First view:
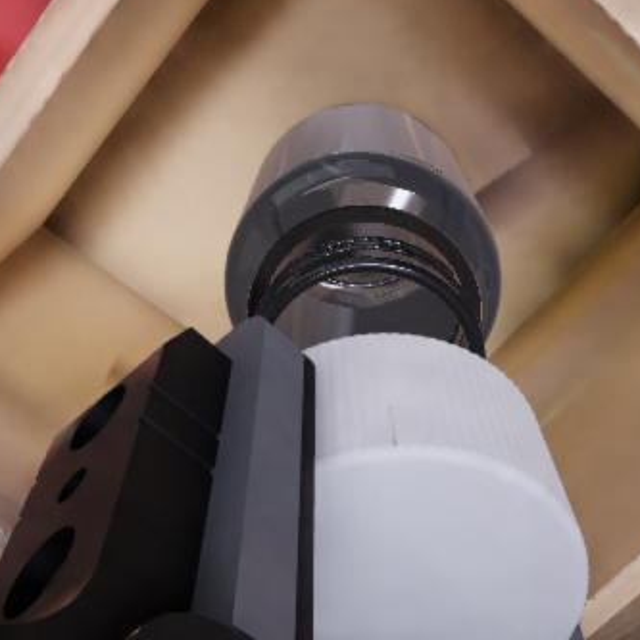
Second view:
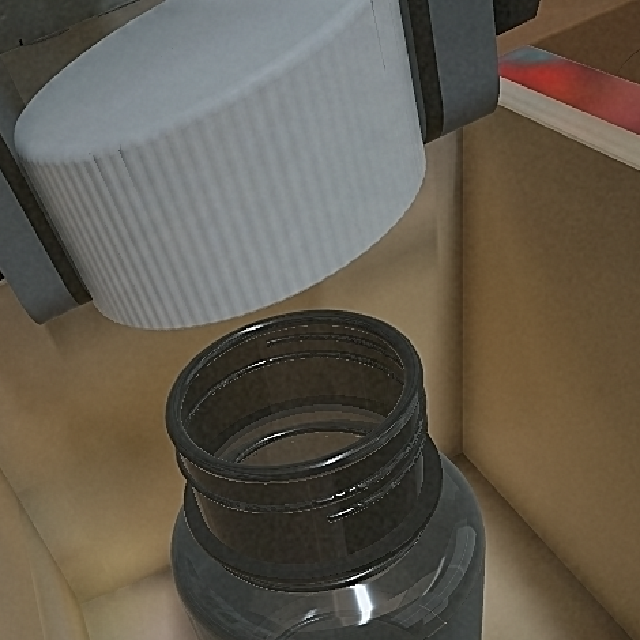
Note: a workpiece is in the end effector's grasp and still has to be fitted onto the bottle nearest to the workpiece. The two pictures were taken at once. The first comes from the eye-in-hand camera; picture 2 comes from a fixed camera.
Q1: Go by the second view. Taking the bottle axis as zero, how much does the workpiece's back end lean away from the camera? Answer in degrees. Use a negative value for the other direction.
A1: 1
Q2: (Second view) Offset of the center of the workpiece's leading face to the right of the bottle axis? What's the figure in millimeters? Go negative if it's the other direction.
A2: -1
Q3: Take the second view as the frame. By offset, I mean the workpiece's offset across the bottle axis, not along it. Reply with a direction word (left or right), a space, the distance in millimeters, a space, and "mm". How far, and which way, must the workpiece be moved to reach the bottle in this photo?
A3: right 1 mm
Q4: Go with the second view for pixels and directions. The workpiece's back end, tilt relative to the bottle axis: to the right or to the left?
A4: left
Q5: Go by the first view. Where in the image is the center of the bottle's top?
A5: [367, 372]
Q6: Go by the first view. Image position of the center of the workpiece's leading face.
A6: [377, 474]
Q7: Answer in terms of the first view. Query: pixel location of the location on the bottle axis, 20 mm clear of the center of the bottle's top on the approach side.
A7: [370, 455]
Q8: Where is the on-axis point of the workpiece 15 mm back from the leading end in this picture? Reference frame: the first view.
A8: [390, 579]
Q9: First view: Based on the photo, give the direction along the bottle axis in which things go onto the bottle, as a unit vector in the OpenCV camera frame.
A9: [-0.04, -0.38, 0.92]
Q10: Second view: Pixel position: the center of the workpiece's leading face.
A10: [244, 220]
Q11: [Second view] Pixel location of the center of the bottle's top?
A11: [286, 383]
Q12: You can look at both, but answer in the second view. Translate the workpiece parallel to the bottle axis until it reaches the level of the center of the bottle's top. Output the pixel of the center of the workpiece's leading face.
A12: [279, 386]
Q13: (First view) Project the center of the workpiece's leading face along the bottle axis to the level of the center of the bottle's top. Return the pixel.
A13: [372, 376]
